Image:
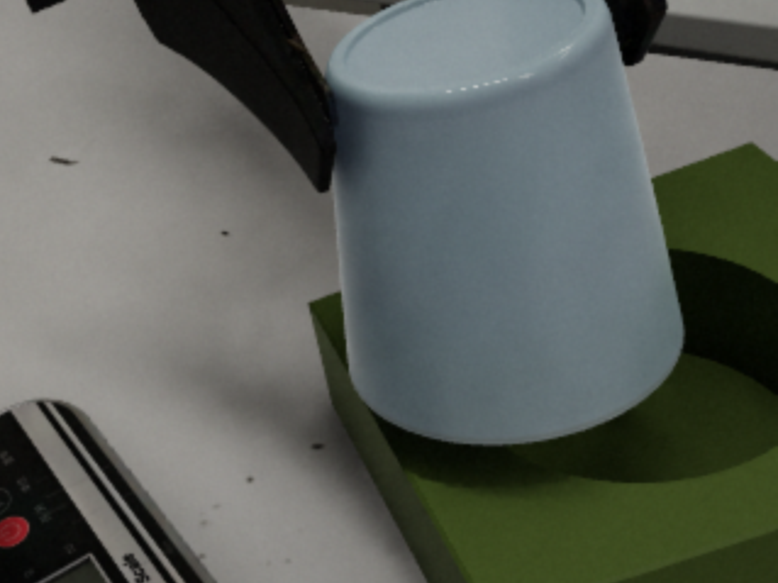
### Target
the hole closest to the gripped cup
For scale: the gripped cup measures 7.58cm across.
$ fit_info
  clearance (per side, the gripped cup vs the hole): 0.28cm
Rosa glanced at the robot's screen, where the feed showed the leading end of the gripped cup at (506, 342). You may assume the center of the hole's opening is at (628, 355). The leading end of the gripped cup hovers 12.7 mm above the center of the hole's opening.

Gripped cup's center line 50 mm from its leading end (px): (479, 162)
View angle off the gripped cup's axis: 53.3°
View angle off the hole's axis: 45.7°
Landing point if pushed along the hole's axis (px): (510, 379)
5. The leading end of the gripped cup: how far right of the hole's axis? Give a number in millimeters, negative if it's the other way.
-26.5
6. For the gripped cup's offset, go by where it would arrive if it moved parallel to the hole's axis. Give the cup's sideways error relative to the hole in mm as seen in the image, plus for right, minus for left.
-26.5 mm
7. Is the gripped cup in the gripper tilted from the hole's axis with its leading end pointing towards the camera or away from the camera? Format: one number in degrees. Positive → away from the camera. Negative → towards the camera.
-6.5
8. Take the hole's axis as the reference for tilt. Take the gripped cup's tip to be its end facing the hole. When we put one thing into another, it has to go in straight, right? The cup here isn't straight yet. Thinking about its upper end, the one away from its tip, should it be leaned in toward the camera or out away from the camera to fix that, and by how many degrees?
In toward the camera, 6.5 degrees.
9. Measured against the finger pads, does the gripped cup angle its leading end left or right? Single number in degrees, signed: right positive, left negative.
1.2
